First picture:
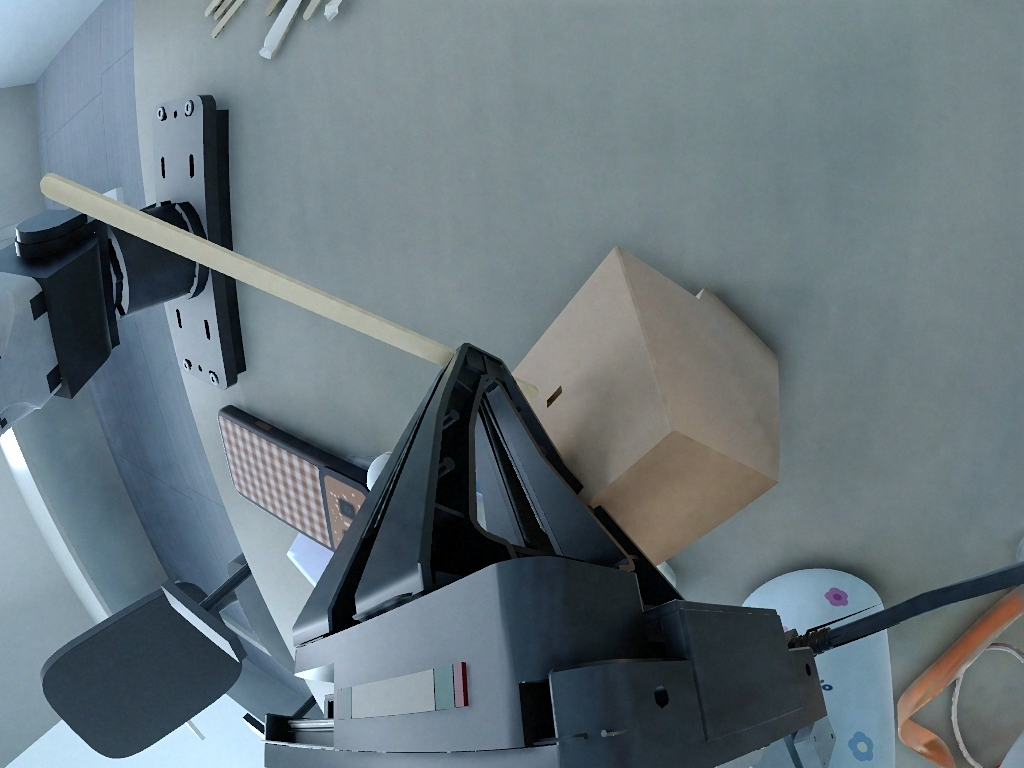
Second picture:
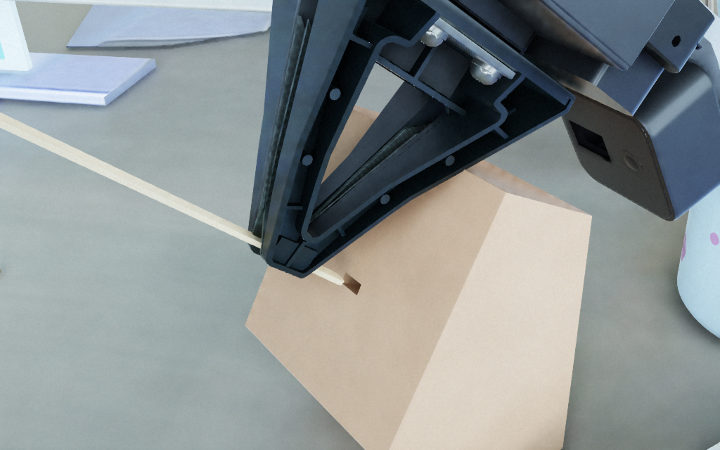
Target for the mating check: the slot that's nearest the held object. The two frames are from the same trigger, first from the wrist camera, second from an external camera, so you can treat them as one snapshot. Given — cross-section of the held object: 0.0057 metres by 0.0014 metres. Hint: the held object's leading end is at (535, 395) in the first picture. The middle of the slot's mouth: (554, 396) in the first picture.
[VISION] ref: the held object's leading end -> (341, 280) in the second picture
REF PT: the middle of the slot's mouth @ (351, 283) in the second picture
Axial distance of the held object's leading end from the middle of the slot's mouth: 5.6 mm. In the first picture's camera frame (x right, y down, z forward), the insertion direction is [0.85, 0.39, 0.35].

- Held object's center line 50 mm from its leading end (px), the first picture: (385, 330)
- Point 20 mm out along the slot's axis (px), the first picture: (495, 369)
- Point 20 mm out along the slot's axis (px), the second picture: (296, 277)
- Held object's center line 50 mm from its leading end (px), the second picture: (190, 209)
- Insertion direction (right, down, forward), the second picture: [0.72, 0.14, 0.68]
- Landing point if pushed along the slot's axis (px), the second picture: (356, 282)
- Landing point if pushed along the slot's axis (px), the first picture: (551, 403)
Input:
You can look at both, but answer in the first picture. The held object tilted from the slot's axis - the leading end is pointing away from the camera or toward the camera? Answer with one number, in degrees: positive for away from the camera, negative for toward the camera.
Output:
15
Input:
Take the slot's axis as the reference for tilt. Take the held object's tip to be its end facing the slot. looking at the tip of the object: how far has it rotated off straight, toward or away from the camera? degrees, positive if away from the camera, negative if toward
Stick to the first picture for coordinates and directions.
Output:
+15°
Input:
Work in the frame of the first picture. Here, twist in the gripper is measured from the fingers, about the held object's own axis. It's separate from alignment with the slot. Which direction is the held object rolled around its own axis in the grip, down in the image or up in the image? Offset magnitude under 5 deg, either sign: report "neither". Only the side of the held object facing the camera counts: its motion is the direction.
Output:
neither
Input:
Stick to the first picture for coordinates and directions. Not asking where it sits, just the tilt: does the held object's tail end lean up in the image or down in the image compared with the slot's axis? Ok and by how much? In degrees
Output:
Down, 1 deg
